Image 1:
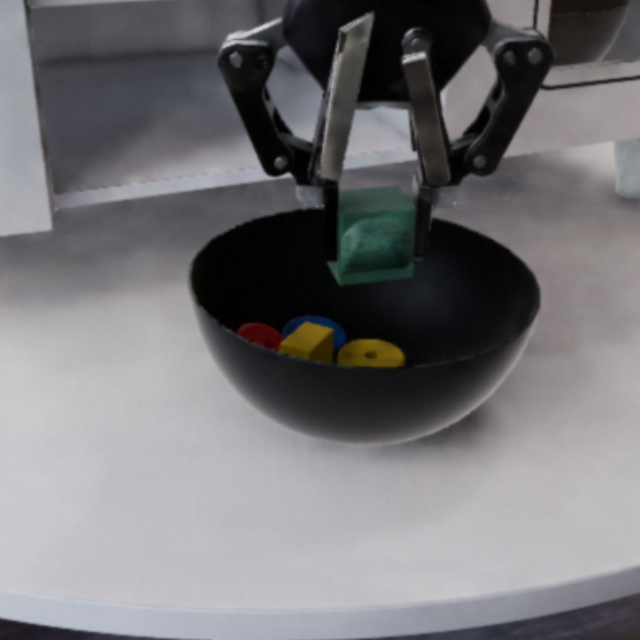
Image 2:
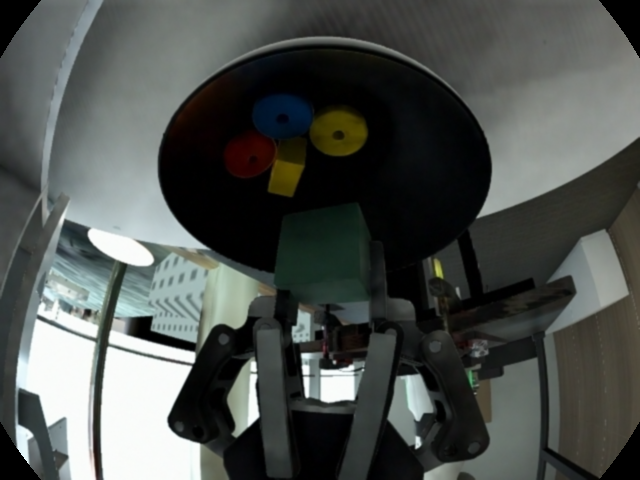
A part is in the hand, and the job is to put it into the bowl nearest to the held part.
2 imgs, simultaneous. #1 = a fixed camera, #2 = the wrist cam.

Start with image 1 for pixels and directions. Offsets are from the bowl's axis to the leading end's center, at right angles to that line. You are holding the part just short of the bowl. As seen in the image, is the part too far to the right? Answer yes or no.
Yes
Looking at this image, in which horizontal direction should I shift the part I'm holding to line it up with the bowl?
To the left.
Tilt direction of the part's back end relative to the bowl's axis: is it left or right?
Left
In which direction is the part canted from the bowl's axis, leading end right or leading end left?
Right
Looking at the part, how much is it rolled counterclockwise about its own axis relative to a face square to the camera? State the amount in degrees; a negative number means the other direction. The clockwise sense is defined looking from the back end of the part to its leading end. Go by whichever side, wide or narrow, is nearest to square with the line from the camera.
17
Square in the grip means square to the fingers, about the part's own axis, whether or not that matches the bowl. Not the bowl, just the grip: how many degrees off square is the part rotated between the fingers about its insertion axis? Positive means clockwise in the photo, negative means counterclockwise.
-14°
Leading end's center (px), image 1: [367, 268]
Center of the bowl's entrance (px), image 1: [361, 274]
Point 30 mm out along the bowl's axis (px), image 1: [366, 217]
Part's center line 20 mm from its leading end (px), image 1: [369, 230]
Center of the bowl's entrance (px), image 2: [323, 219]
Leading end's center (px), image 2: [329, 225]
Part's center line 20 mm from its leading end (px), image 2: [327, 261]
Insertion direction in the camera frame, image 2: [0.02, -0.87, 0.50]
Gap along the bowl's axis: 3.8 mm
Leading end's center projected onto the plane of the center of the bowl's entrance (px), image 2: [329, 219]
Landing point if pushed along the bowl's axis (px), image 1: [367, 275]
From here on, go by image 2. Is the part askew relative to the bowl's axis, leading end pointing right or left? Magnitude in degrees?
2° right
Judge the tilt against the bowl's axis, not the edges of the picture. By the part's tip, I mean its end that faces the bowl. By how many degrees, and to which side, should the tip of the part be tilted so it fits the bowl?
2° to the left
